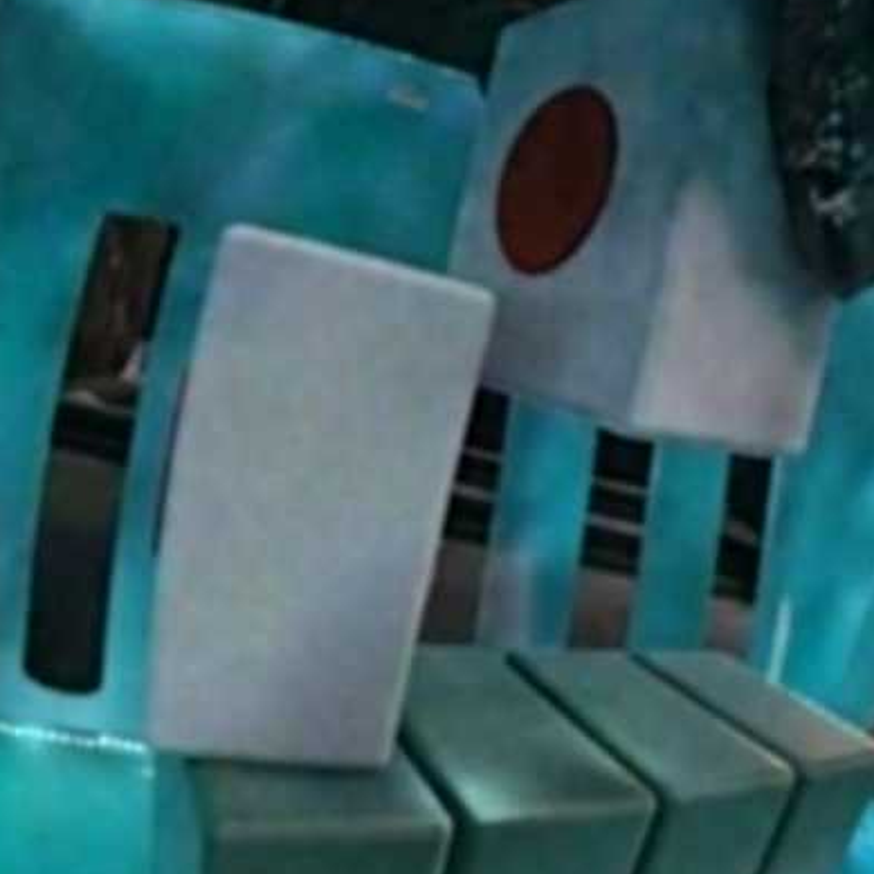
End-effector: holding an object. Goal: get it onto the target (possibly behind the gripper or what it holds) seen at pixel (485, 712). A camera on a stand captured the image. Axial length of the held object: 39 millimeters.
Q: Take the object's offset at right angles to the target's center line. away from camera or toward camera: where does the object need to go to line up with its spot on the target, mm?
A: toward camera, 1.2 mm
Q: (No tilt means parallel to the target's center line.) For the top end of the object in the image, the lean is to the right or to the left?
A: left
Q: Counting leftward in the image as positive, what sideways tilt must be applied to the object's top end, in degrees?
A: -2°
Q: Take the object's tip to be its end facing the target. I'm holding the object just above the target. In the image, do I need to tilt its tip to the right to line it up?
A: No
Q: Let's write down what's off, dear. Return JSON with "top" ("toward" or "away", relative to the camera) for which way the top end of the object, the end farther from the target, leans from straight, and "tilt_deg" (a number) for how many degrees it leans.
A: {"top": "toward", "tilt_deg": 4}
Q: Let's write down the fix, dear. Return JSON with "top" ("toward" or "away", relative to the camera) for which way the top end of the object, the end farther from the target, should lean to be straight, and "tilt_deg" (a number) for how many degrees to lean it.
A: {"top": "away", "tilt_deg": 4}
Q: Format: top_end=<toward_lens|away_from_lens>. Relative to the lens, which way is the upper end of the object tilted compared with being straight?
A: top_end=toward_lens
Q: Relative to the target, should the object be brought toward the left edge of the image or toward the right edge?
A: It should be brought toward the left edge.
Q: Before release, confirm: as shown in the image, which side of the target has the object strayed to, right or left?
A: Right
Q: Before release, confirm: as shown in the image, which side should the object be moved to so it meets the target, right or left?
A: Left
